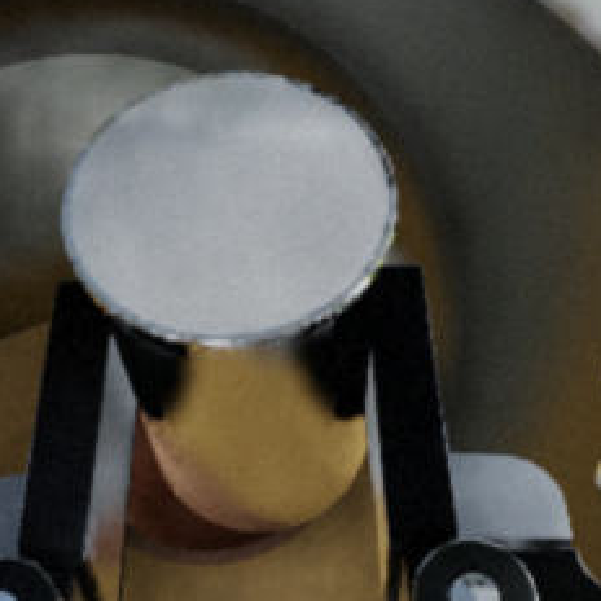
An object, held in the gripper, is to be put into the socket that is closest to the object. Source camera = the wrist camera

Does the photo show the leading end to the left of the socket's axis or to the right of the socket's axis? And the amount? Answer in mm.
right, 7.4 mm

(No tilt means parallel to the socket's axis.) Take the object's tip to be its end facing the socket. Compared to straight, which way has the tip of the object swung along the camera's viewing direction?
Away from the camera

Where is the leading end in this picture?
(261, 431)

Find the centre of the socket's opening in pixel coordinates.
(216, 460)

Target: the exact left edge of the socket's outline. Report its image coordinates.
(109, 476)

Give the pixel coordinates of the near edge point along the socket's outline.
(227, 549)

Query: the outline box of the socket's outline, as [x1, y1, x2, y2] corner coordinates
[109, 382, 324, 551]

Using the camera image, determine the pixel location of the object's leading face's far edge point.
(247, 340)

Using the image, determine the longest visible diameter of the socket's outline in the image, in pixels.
216 px

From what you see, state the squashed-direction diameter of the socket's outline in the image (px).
165 px

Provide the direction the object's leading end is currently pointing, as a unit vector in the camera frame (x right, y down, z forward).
[0.03, 0.53, 0.85]

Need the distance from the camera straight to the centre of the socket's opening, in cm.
16.7 cm

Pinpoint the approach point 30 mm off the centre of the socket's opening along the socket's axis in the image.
(193, 317)

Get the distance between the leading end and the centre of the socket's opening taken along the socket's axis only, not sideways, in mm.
5.0 mm

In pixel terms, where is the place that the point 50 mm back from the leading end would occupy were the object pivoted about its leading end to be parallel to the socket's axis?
(229, 157)

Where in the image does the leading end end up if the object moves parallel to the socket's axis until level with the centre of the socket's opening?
(264, 453)
